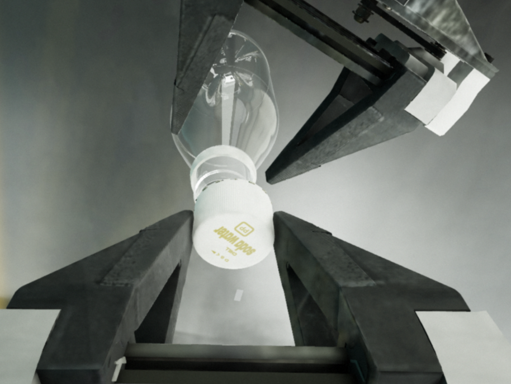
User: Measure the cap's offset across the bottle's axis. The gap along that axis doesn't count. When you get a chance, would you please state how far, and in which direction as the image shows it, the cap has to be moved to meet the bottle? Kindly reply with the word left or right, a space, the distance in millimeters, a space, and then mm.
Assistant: left 4 mm
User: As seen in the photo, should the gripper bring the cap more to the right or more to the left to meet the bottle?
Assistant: It should bring it more to the left.
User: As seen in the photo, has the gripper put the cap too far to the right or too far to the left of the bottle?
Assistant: It has put it too far to the right.
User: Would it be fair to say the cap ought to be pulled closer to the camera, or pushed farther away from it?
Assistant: pushed
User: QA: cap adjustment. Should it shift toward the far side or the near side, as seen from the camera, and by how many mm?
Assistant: Far side, 9 mm
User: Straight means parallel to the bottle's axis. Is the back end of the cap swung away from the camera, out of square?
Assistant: Yes
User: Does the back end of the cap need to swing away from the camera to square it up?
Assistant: No
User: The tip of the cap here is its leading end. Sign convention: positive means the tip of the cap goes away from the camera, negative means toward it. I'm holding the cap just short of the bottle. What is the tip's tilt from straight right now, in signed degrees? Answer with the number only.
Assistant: -4.9
